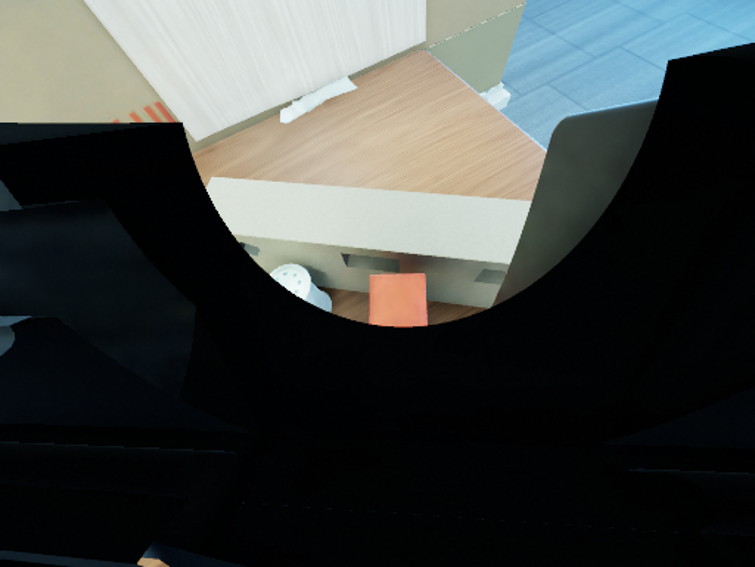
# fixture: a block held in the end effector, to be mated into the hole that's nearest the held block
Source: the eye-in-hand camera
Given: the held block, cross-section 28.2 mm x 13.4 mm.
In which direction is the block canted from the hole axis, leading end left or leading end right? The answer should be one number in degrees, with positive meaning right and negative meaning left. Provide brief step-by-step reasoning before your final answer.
Leading end at (397, 276)
20 mm back along its center line: (397, 314)
If it were straight, that would be at (392, 312)
The difference has a component of 6.6 px right
At about 1.96 px/mm, that's 6.6 / 1.96 = 3.4 mm
Its tail end leans asin(3.4 / 20) = 10° that way, so its leading end points left
Answer: -10

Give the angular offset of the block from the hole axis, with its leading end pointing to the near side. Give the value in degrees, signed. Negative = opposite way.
10

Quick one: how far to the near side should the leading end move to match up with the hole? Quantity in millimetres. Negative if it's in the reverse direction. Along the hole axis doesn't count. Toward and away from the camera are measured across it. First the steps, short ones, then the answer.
Leading end at (397, 276), hole at (371, 263)
Gap along the axis ≈ 8.7 mm
Pushed straight in, it lands at (399, 261)
Its miss has a component of 6.1 px to the near side
Scale that way ≈ 0.77 px/mm
Offset = 6.1 / 0.77 = 7.9 mm
Answer: -7.9
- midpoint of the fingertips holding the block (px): (396, 354)
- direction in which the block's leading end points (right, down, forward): [-0.01, -0.99, 0.17]
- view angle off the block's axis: 79°
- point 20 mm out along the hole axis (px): (365, 296)
